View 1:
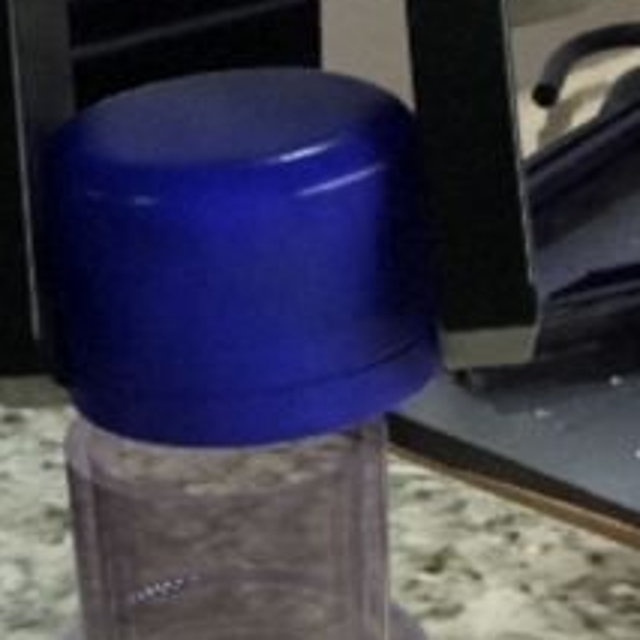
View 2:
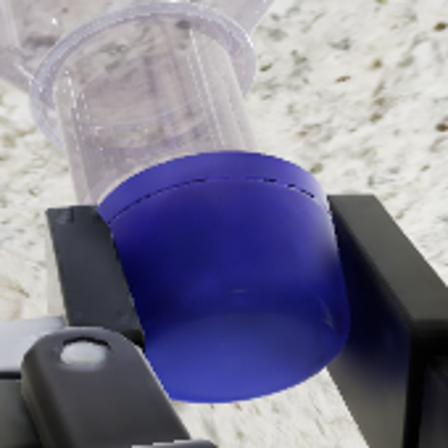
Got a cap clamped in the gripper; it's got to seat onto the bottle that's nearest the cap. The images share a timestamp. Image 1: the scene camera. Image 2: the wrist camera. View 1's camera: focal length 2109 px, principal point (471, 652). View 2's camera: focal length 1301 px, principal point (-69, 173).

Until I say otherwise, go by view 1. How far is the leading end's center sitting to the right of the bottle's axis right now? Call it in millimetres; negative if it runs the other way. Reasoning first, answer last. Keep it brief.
Leading end at (260, 365), bottle at (226, 433)
Gap along the axis ≈ 4.7 mm
Pushed straight on, it lands at (262, 420)
Its miss has a component of 37.1 px to the right
Scale that way ≈ 12.76 px/mm
Offset = 37.1 / 12.76 = 2.9 mm
=> 2.9
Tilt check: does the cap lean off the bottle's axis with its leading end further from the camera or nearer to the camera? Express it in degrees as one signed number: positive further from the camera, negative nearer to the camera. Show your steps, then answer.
If it were straight, the cap would be seen about 67° from end-on
It's seen about 67° from end-on
Its tail end leans 67 - 67 = 0°
=> 0
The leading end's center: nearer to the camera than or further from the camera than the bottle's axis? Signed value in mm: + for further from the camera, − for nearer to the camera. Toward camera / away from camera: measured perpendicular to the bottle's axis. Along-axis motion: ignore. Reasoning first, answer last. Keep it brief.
View 1: leading end at (260, 365), bottle at (226, 433)
View 2: leading end at (206, 220), bottle at (175, 204)
Let g be the gap along the axis, d the offset away from view 1's camera, and s the offset to the right in view 1
s ≈ 2.9 mm
In view 1 it looks 5.2 mm out along the axis: 0.91 g + 0.41 d = 5.2
In view 2 it looks 3.0 mm out along the axis: 0.83 g - 0.55 d + 0.1 s = 3.0
Solving: g = 4.7 mm, d = 2.2 mm
=> 2.2
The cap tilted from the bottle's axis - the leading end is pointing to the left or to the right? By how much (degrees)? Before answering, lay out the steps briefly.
Leading end at (260, 365)
10 mm back along its center line: (241, 243)
If it were straight, that would be at (253, 242)
The difference has a component of 12.0 px to the left
At about 13.28 px/mm, that's 12.0 / 13.28 = 0.9 mm
Its tail end leans asin(0.9 / 10) = 5° that way, so its leading end points to the right
=> Right, 5°
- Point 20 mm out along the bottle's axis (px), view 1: (211, 184)
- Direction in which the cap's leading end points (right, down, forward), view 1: [0.08, 0.85, 0.52]
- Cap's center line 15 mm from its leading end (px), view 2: (225, 323)
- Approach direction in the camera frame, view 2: [-0.11, -0.78, 0.61]
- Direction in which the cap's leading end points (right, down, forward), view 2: [-0.02, -0.80, 0.60]
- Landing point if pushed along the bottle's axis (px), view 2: (197, 191)
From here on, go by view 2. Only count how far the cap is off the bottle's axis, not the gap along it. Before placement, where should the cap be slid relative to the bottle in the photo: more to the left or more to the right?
It should be slid more to the left.
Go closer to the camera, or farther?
Farther.
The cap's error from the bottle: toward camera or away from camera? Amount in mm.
Toward camera, 1.6 mm.
